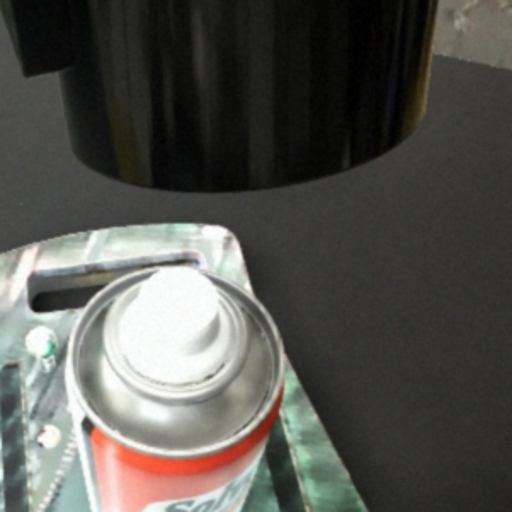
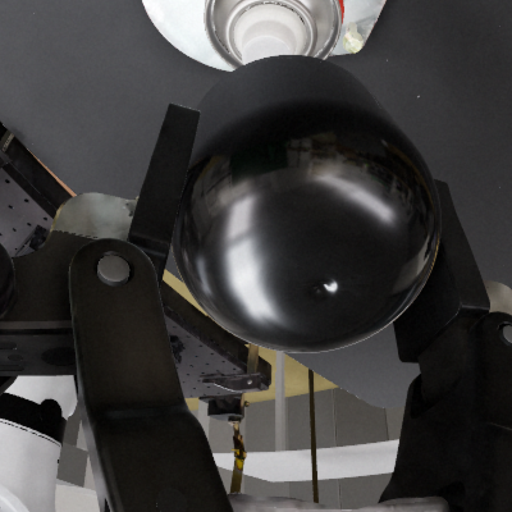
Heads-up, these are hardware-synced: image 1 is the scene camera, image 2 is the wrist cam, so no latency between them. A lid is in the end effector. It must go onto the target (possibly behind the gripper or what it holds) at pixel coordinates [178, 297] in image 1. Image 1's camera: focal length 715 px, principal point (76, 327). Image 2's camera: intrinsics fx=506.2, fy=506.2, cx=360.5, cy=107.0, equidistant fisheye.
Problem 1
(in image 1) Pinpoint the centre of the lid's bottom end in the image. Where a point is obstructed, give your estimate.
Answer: (236, 111)
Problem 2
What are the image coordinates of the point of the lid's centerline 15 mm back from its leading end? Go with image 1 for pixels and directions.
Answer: (233, 8)
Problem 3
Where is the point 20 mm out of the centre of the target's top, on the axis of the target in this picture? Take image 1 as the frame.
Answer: (183, 236)
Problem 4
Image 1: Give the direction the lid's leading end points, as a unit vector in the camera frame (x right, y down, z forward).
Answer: [0.16, 0.78, 0.60]
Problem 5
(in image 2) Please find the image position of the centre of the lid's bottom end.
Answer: (288, 157)
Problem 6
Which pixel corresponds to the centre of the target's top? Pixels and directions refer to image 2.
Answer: (266, 58)
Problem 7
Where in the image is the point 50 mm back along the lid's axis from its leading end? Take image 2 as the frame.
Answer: (320, 278)
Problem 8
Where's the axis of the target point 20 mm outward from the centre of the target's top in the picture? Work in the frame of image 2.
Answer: (261, 96)
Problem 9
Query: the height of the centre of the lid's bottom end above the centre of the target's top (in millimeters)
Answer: 44.6 mm
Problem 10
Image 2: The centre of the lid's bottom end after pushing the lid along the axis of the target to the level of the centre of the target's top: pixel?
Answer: (293, 60)
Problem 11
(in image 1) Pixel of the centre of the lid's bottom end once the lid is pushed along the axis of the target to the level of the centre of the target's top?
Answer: (212, 277)
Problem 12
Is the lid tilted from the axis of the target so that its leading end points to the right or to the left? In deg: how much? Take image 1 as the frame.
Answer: Right, 9 degrees
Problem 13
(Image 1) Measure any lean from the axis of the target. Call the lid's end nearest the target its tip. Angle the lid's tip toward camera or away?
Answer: away
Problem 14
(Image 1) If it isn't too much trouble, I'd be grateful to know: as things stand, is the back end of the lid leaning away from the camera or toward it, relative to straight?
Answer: Away
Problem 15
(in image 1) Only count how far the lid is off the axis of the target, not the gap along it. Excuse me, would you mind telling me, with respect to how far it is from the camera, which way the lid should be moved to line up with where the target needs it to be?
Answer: Nearer the camera
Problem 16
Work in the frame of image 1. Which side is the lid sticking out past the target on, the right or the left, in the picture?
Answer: right
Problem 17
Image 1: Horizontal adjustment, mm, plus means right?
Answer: -6.4 mm
